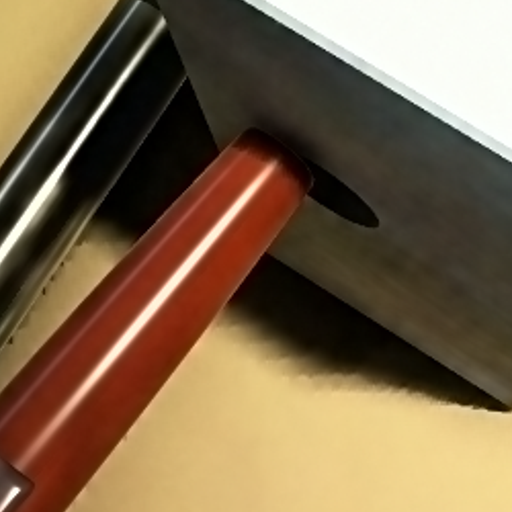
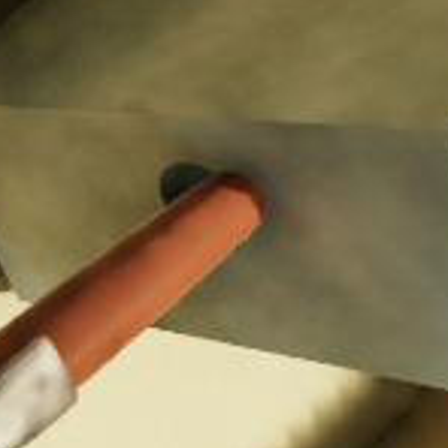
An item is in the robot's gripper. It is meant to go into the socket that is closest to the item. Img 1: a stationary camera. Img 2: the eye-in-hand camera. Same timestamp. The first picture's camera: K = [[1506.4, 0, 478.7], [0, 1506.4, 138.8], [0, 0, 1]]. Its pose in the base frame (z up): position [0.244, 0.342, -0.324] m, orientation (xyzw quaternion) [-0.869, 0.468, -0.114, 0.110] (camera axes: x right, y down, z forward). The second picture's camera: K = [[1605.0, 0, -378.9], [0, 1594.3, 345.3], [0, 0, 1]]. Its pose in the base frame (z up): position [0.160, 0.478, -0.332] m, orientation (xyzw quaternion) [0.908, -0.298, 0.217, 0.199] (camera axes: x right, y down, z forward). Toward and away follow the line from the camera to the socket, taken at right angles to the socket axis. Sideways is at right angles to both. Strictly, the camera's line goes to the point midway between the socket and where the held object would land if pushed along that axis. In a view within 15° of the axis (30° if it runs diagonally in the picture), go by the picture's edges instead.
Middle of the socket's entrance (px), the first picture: [321, 186]
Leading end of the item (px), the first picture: [283, 152]
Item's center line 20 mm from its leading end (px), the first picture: [134, 330]
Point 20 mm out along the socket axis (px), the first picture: [193, 366]
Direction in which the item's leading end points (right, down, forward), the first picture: [0.60, -0.76, 0.27]
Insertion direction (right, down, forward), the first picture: [0.54, -0.79, 0.30]
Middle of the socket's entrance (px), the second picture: [204, 206]
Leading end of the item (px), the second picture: [240, 196]
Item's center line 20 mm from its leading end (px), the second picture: [122, 291]
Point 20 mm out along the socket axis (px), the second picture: [97, 308]
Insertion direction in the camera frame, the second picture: [0.73, -0.63, 0.28]
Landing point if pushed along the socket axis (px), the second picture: [244, 192]
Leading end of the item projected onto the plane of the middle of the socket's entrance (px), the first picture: [288, 145]

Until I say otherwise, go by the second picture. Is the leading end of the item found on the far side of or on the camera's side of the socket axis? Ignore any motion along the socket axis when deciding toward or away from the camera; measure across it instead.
Camera's side

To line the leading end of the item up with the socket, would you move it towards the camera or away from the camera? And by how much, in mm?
7.4 mm away

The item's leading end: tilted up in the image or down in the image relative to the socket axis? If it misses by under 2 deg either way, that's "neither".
Down
